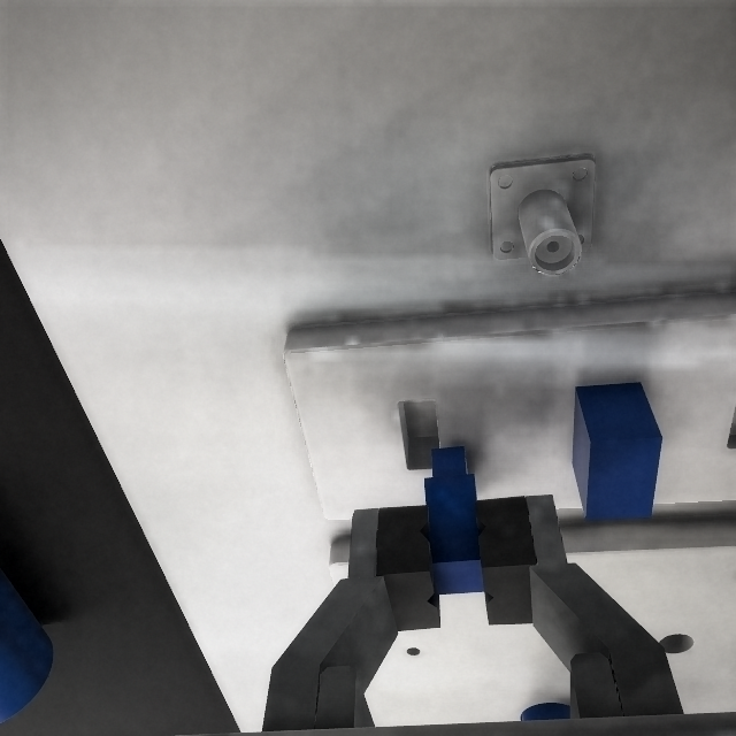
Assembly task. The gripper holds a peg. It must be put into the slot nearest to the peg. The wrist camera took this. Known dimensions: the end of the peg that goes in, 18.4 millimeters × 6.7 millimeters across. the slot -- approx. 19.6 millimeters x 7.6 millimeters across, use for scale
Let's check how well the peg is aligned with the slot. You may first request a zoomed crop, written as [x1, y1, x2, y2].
[260, 320, 590, 650]
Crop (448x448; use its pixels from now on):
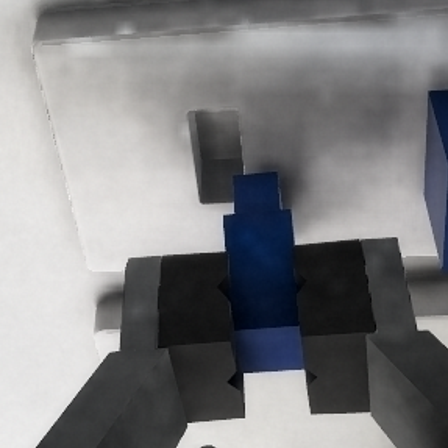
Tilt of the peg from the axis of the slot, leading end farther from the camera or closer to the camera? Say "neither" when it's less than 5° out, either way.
neither
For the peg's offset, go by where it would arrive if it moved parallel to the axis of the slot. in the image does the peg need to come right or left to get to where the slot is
left
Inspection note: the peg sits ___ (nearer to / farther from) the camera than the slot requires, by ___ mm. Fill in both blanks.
Farther from, 9.9 mm
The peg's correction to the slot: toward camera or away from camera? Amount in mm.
Toward camera, 9.9 mm.
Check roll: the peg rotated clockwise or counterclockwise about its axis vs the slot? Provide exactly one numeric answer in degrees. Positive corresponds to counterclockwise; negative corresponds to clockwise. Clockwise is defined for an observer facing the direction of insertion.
2
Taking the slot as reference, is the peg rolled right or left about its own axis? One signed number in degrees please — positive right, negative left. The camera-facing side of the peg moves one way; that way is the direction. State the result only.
-2
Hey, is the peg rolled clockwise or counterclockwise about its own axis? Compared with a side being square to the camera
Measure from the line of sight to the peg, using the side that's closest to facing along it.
Counterclockwise
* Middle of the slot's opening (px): (218,158)
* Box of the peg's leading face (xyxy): [232, 171, 287, 256]
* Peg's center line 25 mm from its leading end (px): (270,349)
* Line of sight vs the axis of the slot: 43°
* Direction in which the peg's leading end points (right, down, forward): [0.04, -0.61, 0.79]
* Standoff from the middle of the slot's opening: 2.7 mm
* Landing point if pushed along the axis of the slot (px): (260,203)
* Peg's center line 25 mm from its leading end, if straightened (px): (268,348)
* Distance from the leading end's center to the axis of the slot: 11.8 mm
